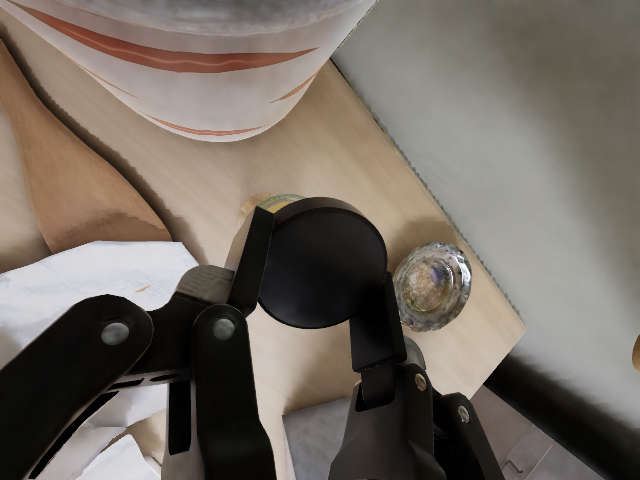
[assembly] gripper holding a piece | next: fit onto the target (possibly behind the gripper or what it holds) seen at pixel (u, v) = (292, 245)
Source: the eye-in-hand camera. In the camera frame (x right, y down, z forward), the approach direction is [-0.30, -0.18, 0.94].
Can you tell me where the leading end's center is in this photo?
x=316, y=259
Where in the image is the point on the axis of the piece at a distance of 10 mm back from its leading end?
x=321, y=271
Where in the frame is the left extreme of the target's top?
x=242, y=248
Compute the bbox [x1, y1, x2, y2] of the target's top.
[243, 197, 337, 290]
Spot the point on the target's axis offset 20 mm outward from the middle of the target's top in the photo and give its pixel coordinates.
x=302, y=255
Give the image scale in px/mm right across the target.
2.1
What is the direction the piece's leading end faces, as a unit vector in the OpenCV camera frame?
[-0.22, -0.41, 0.89]
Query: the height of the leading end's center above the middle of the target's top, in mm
25
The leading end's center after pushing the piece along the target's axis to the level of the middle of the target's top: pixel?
x=300, y=246
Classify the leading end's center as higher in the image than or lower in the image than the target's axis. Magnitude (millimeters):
1 mm lower
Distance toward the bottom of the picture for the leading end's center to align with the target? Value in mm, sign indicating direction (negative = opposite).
-1
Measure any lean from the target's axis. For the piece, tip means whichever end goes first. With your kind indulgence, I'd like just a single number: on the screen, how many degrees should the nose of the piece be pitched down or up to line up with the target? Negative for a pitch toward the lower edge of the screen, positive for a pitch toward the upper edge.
-14°
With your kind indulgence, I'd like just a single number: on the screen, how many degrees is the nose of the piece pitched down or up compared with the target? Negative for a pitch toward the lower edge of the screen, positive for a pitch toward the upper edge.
+14°
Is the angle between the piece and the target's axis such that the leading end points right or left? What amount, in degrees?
4° right
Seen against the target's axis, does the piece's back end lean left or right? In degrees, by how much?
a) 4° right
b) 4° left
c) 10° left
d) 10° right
b
